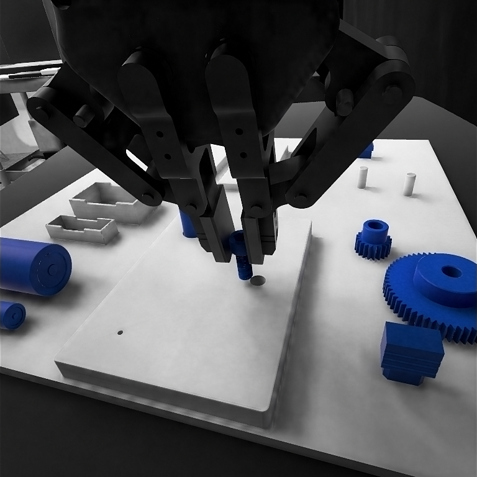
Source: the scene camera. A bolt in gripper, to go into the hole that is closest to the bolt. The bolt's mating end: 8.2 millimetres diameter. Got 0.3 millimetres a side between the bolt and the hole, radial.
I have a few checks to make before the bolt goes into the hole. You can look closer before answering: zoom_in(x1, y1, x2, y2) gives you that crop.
zoom_in(190, 230, 290, 330)
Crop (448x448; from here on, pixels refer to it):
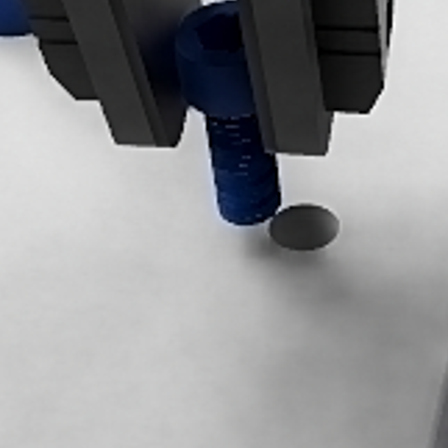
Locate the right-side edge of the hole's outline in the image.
x=339, y=224
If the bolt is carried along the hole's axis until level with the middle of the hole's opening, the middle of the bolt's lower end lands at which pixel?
x=252, y=230
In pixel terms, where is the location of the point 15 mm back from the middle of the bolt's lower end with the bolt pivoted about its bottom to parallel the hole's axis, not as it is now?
x=241, y=109
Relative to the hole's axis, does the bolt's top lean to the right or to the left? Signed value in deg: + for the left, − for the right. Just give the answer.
2
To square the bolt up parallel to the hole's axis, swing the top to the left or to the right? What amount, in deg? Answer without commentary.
2° right
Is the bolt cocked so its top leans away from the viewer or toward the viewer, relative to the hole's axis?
toward
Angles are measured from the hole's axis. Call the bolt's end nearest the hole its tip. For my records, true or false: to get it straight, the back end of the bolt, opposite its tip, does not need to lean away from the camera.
False
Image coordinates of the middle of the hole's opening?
x=304, y=226
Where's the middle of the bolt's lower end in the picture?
x=249, y=204
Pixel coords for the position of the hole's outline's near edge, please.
x=306, y=249
